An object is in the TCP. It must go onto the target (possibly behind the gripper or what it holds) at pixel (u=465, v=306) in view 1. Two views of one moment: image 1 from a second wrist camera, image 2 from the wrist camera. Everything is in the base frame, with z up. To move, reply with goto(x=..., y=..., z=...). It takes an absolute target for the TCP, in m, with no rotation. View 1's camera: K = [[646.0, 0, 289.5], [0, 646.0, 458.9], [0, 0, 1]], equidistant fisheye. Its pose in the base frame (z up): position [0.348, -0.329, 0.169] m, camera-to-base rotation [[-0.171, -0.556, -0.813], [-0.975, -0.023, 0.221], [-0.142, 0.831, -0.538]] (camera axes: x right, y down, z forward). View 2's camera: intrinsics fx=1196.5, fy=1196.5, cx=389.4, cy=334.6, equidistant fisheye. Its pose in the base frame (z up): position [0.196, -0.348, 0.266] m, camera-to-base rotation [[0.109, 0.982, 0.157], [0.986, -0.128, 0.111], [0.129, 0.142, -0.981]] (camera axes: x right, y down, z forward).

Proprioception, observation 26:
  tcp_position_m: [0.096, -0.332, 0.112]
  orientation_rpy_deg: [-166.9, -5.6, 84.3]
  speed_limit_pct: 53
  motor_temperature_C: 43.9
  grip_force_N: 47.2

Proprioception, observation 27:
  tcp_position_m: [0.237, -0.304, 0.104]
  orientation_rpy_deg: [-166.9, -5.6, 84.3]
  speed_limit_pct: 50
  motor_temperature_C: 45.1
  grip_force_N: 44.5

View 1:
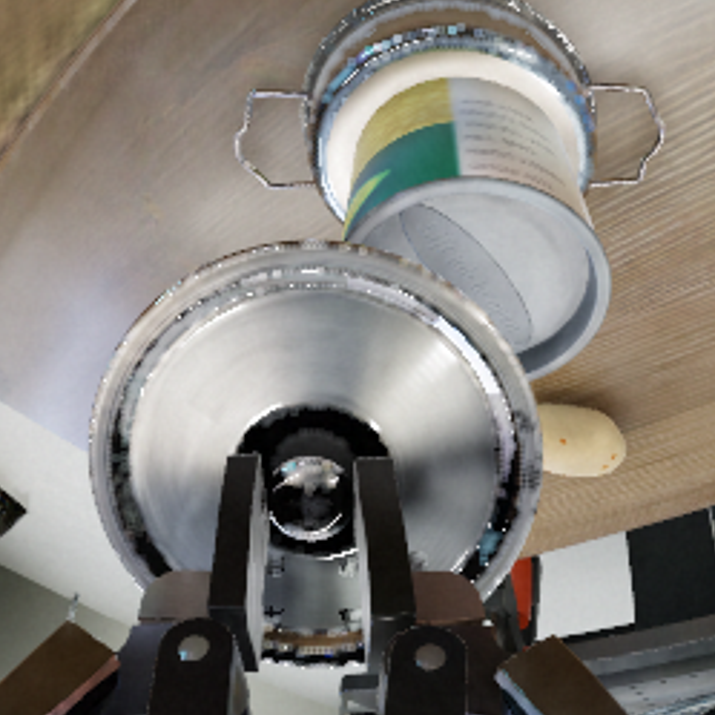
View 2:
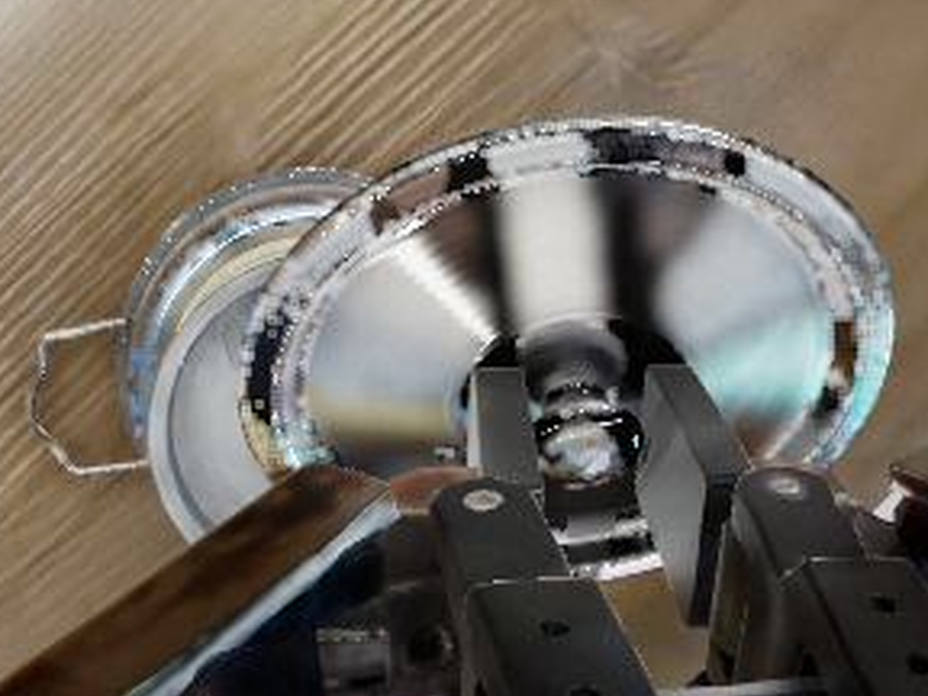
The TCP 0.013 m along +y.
goto(x=0.237, y=-0.291, z=0.104)
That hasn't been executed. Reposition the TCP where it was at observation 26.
goto(x=0.096, y=-0.332, z=0.112)
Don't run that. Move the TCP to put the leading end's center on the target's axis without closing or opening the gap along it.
goto(x=0.248, y=-0.337, z=0.104)
